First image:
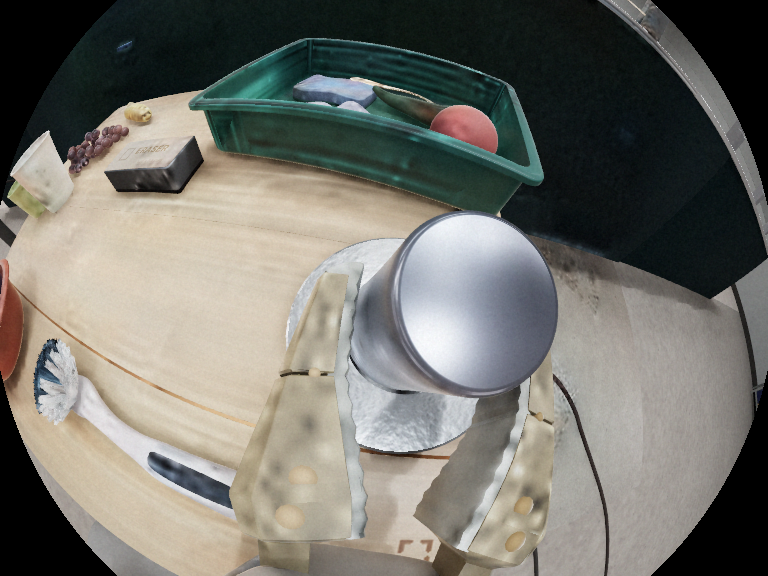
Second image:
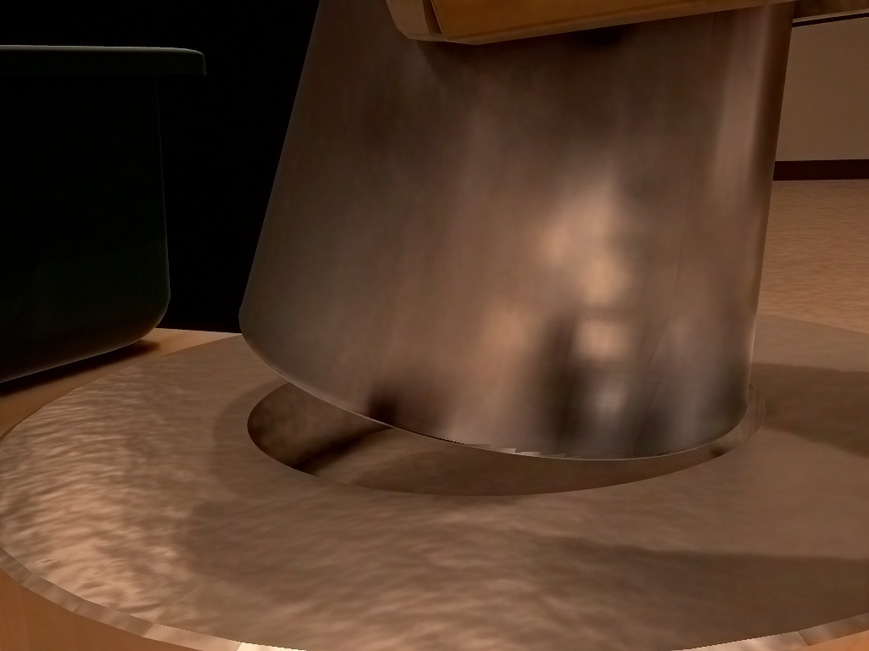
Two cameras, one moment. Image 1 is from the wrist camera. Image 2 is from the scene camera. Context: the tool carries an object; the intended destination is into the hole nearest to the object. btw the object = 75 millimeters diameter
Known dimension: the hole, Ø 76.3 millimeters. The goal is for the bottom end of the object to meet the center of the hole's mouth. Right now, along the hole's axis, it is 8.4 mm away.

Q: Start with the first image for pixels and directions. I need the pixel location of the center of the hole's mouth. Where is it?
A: (405, 334)

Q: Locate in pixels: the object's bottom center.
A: (407, 328)

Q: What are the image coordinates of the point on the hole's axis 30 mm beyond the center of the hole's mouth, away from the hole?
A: (417, 318)

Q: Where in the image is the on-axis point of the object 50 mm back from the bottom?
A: (429, 320)

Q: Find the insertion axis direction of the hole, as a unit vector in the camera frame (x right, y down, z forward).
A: [-0.15, 0.43, 0.89]

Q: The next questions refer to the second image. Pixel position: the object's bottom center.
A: (491, 346)

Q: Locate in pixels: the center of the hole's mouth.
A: (502, 399)

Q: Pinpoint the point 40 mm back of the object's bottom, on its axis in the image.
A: (542, 75)

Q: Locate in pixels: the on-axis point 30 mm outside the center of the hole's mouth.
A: (494, 201)

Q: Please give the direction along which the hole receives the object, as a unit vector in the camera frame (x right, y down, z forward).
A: [0.05, 0.97, 0.22]

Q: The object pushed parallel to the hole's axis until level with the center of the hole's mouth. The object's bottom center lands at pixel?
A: (494, 400)

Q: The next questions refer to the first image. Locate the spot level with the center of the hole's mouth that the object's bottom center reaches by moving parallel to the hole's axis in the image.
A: (404, 332)

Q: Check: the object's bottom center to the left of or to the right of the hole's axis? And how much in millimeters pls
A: Left, 0.6 mm

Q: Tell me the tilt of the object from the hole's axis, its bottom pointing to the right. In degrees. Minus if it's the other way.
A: 2

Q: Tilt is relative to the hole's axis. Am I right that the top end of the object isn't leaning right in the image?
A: Yes

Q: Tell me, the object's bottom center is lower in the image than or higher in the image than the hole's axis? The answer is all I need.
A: Higher

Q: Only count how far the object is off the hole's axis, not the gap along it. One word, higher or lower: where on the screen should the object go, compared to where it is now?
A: lower

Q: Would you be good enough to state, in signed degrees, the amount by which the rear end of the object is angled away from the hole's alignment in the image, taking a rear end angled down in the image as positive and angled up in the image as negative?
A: +13°

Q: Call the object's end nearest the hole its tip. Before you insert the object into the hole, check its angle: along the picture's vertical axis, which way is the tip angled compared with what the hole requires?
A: Up
